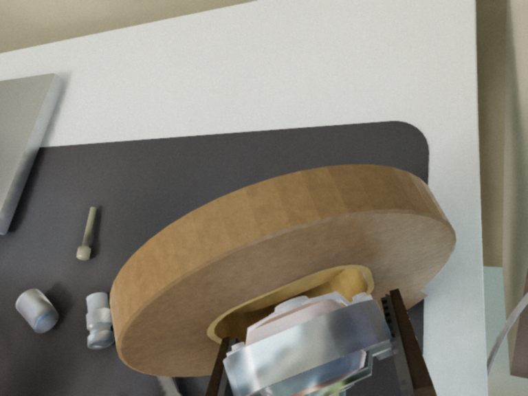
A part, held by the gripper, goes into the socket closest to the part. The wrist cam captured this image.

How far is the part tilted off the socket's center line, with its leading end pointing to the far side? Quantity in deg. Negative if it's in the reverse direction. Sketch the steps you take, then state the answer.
If it were straight, the part would be seen about 71° from end-on
It's seen about 81° from end-on
Its rear end leans 81 - 71 = 10° to the far side, so its leading end points to the near side
=> -10
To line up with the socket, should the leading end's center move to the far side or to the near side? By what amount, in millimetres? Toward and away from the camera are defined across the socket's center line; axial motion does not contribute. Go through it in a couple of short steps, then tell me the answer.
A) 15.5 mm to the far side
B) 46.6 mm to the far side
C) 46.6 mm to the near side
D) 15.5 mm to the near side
Leading end at (290, 302), socket at (294, 310)
Gap along the axis ≈ 1.6 mm
Pushed straight in, it lands at (289, 298)
Its miss has a component of 13.0 px to the near side
Scale that way ≈ 0.84 px/mm
Offset = 13.0 / 0.84 = 15.5 mm
=> A
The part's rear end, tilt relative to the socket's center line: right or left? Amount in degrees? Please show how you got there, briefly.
Leading end at (290, 302)
30 mm back along its center line: (320, 380)
If it were straight, that would be at (318, 379)
The difference has a component of 1.6 px right
At about 2.79 px/mm, that's 1.6 / 2.79 = 0.6 mm
Its rear end leans asin(0.6 / 30) = 1° that way, so its leading end points left
=> 1 deg right
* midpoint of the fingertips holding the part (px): (312, 327)
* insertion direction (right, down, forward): [-0.30, -0.80, 0.52]
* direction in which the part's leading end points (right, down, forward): [-0.34, -0.87, 0.36]
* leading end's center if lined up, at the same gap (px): (295, 314)
